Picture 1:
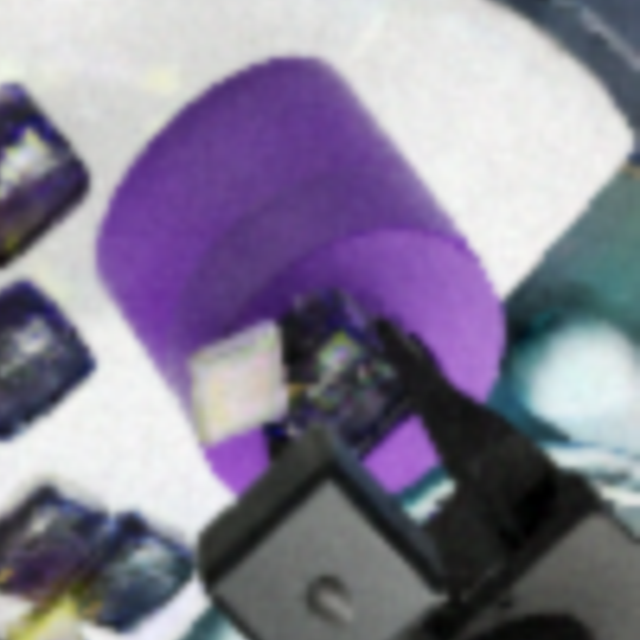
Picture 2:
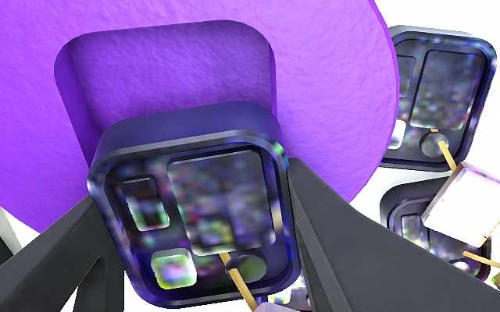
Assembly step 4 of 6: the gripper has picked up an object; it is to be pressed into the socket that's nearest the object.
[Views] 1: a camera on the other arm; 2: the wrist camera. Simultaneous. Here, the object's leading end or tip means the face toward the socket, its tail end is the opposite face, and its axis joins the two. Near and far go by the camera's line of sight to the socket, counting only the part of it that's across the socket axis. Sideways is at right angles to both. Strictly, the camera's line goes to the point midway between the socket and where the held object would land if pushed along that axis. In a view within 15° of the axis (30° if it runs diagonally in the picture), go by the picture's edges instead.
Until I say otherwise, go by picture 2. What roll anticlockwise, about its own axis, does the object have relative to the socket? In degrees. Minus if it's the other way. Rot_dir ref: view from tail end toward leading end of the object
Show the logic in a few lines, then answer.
Across its leading end, its midline runs from (121, 208) to (288, 182)
Matched to the socket, that would run from (120, 203) to (289, 187)
So it's rolled about 4° anticlockwise
=> +4

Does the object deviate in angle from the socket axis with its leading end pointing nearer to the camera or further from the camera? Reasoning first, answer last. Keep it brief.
If it were straight, the object would be seen about 45° from end-on
It's seen about 40° from end-on
Its tail end leans 45 - 40 = 5° nearer to the camera, so its leading end points further from the camera
=> further

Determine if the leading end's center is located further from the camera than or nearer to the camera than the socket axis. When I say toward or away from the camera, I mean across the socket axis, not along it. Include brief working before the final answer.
Picture 2: leading end at (204, 195), socket at (179, 136)
Picture 1: leading end at (318, 362), socket at (354, 380)
Let g be the gap along the axis, d the offset away from picture 2's camera, and s the offset to the right in picture 2
s ≈ 5.9 mm
In picture 2 it looks 13.5 mm out along the axis: 0.62 g + 0.78 d - 0.03 s = 13.5
In picture 1 it looks -8.8 mm out along the axis: 0.76 g - 0.66 d + 0.02 s = -8.8
Solving: g = 2.1 mm, d = 15.9 mm
=> further

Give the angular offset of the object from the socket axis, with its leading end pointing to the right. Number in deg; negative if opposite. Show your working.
Leading end at (204, 195)
20 mm back along its center line: (203, 259)
If it were straight, that would be at (205, 265)
The difference has a component of 2.0 px to the left
At about 4.94 px/mm, that's 2.0 / 4.94 = 0.4 mm
Its tail end leans asin(0.4 / 20) = 1° that way, so its leading end points to the right
=> +1
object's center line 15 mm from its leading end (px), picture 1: (343, 405)
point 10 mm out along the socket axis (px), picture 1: (369, 407)
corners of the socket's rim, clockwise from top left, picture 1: (249, 384), (364, 277), (455, 377), (344, 477)
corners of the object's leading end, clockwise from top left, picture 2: (85, 122), (276, 90), (298, 252), (149, 275)
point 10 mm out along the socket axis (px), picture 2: (177, 167)
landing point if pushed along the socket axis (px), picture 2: (204, 189)
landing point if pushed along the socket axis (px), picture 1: (315, 357)
